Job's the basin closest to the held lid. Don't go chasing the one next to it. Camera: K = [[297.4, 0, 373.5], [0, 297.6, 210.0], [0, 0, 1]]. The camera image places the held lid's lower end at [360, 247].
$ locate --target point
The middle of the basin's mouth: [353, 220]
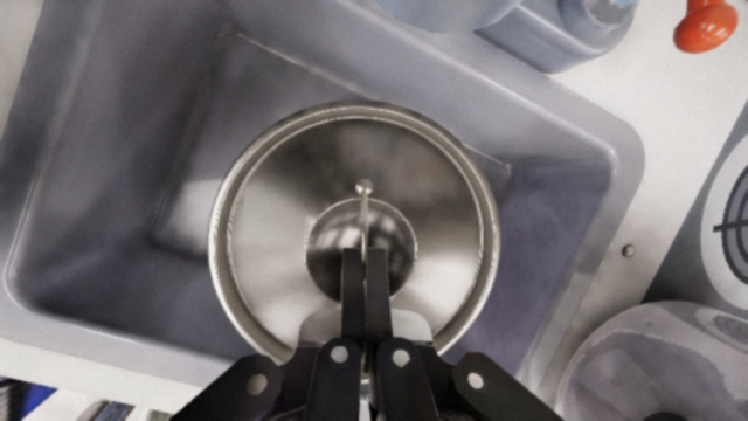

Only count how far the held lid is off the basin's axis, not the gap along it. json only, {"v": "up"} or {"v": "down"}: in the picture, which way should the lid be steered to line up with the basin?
{"v": "up"}

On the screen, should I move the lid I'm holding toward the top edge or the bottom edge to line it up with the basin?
top
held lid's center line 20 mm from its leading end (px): [363, 261]
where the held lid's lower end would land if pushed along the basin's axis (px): [359, 245]
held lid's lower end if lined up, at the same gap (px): [353, 221]
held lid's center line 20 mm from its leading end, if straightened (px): [366, 262]
